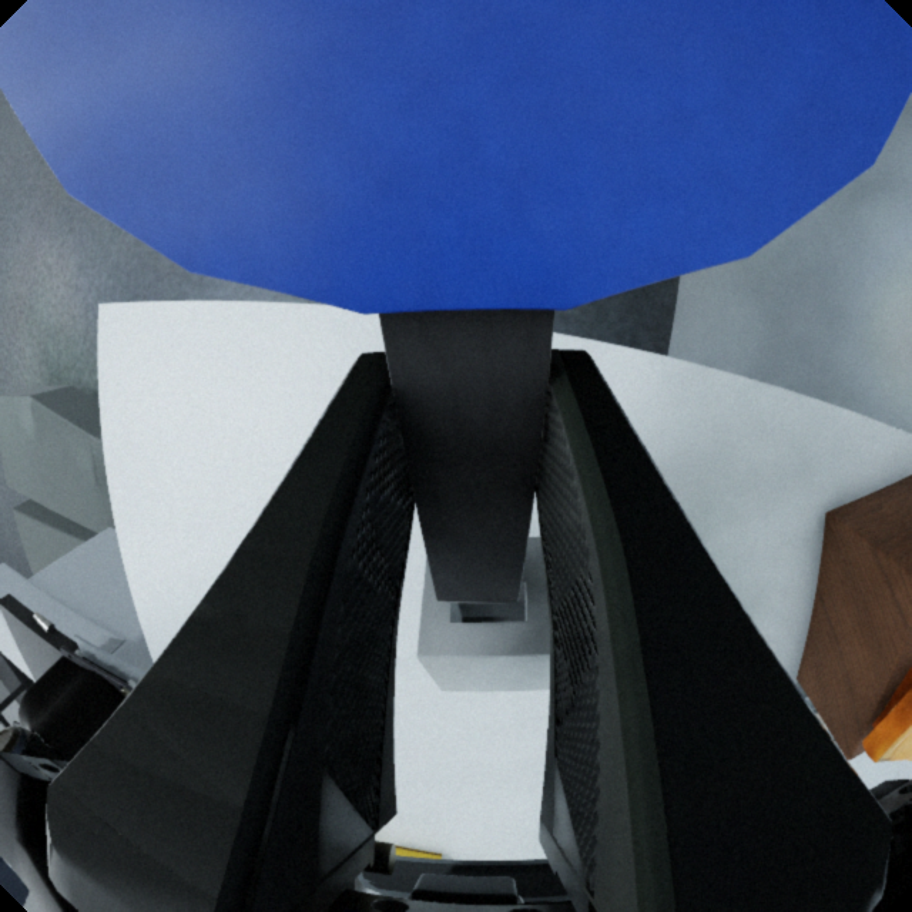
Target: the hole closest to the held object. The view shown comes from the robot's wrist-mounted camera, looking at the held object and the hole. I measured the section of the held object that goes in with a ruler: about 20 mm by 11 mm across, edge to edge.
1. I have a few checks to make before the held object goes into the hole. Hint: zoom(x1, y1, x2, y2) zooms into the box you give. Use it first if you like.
zoom(370, 380, 630, 640)
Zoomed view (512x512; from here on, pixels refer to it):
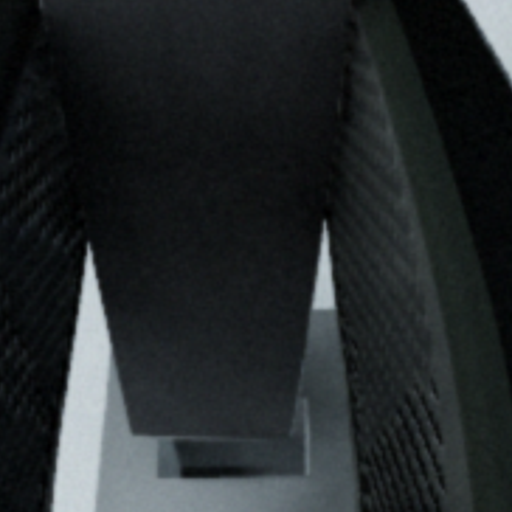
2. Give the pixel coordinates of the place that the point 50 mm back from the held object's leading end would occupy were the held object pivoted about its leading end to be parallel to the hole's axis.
(163, 177)
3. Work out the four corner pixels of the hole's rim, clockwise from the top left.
(160, 401), (306, 397), (309, 475), (156, 478)
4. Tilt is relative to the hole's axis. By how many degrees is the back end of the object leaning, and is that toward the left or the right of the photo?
4°, toward the right.
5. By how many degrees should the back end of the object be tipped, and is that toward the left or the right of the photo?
4°, toward the left.
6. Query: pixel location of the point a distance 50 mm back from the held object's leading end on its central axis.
(205, 179)
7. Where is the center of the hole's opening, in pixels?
(233, 438)
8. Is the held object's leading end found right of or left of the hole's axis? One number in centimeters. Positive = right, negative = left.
-0.23
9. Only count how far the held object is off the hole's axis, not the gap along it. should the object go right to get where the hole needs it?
yes
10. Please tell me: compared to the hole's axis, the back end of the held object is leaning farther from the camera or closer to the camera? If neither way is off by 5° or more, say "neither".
neither
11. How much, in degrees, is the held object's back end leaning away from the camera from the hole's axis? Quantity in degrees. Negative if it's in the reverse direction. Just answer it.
-1
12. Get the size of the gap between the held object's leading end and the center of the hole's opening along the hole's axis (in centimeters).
0.60 cm
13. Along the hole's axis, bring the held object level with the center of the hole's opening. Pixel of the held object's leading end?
(216, 441)
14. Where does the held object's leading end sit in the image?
(213, 423)
